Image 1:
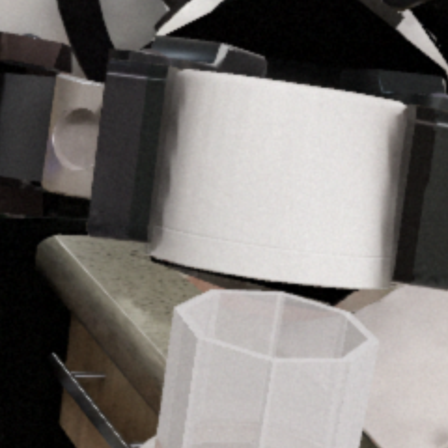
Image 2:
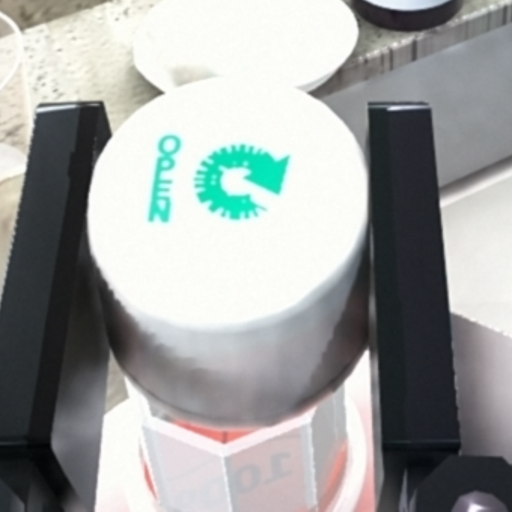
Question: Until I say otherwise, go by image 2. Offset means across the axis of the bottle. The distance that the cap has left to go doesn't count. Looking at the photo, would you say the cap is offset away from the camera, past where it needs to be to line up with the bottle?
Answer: Yes
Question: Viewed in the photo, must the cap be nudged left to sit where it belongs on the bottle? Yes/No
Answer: Yes
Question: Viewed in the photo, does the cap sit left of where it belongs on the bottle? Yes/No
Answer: No
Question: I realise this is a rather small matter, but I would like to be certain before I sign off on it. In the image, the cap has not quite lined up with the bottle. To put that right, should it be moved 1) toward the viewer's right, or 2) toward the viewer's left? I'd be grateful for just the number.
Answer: 2
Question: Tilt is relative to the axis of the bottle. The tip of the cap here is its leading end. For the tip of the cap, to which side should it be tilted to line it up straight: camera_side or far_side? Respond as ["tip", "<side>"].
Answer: ["tip", "camera_side"]
